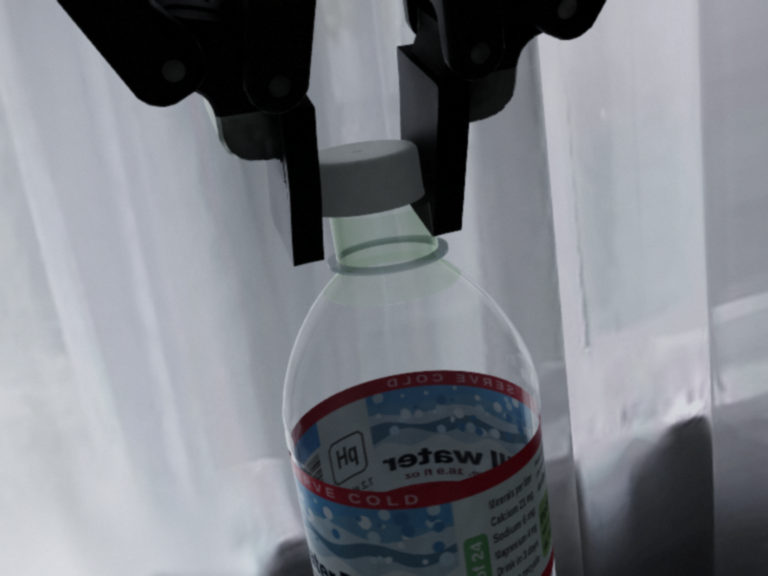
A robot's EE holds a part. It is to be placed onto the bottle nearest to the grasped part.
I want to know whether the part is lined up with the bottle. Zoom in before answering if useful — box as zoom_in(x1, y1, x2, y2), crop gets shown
zoom_in(200, 100, 480, 380)
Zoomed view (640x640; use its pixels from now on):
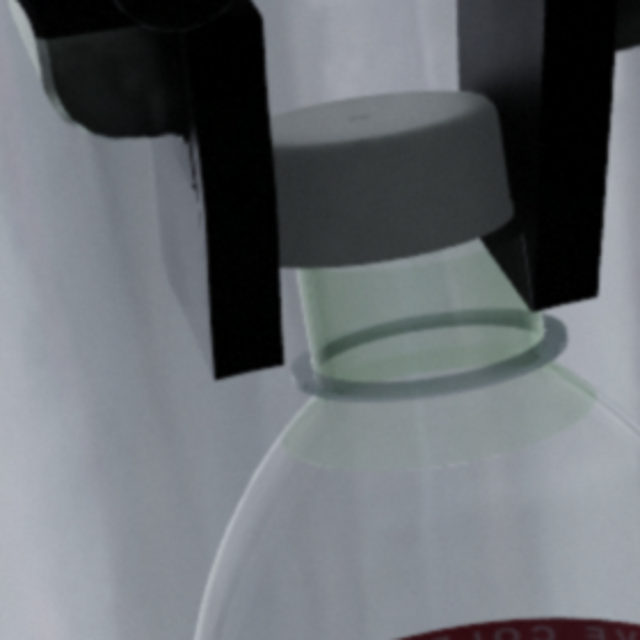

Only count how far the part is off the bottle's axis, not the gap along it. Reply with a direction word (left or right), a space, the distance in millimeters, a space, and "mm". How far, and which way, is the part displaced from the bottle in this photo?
left 3.4 mm

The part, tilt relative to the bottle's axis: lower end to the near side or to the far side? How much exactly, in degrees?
1 degree to the far side

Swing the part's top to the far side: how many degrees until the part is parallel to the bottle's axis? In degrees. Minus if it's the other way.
+1

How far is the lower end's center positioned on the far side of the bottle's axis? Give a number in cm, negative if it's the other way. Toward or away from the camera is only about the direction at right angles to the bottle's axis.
-0.14

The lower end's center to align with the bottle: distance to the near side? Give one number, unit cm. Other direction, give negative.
-0.14
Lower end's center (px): (376, 229)
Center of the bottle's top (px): (427, 344)
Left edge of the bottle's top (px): (288, 365)
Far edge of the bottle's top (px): (421, 310)
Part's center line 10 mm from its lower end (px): (360, 129)
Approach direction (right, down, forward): [0.14, 0.94, 0.30]
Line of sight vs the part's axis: 77 degrees
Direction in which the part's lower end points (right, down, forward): [0.14, 0.94, 0.32]
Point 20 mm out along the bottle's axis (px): (399, 150)
